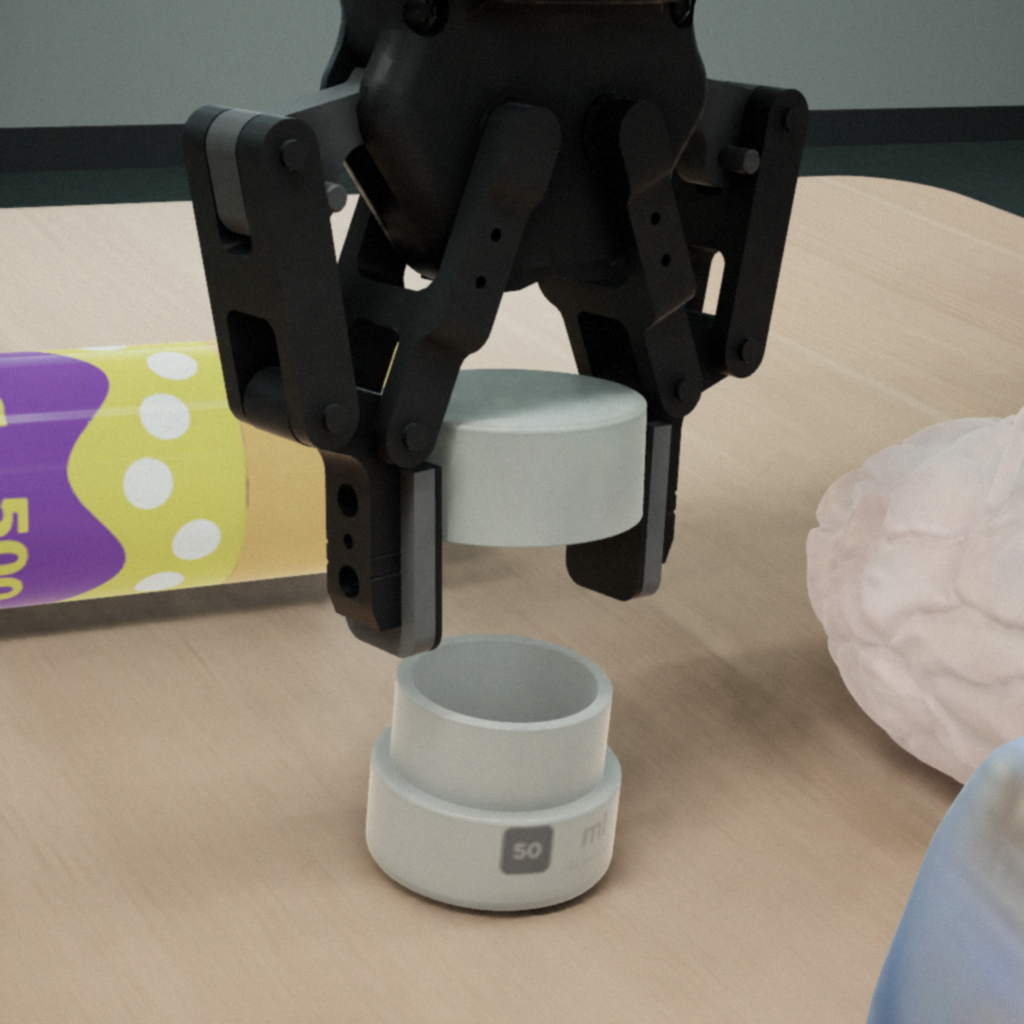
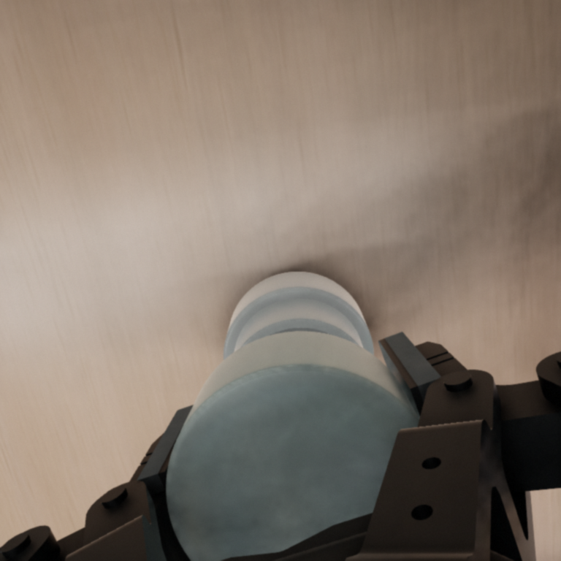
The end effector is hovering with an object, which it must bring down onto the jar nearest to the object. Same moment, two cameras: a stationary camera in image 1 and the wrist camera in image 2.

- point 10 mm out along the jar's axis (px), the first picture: [509, 633]
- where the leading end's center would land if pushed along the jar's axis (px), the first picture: [493, 668]
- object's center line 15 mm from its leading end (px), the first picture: [510, 436]

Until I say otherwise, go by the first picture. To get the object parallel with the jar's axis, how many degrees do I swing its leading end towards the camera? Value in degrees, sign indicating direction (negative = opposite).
-6

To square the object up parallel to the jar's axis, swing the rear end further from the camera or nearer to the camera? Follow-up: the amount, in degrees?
6° nearer
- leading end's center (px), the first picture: [508, 509]

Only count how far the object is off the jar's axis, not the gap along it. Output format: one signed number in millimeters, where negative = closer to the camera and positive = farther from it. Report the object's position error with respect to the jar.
4.2
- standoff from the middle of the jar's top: 35.0 mm
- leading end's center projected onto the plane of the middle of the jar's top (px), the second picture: [297, 371]
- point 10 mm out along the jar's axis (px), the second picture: [301, 402]
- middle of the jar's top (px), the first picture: [504, 678]

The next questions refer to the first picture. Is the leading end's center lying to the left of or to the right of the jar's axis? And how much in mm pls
2.5 mm left

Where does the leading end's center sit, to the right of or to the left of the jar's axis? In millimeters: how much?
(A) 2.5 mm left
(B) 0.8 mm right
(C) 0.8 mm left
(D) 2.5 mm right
A
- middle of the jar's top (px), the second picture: [300, 385]

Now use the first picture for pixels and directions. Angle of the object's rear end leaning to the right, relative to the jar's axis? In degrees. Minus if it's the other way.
-4

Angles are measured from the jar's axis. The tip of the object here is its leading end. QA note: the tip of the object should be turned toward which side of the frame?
Left
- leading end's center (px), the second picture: [301, 439]
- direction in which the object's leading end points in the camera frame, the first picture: [-0.02, 0.96, 0.27]
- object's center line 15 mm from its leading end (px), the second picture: [302, 474]

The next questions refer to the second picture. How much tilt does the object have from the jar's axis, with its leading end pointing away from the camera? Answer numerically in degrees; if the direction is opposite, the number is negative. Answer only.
7

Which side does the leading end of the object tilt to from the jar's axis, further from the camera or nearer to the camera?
further
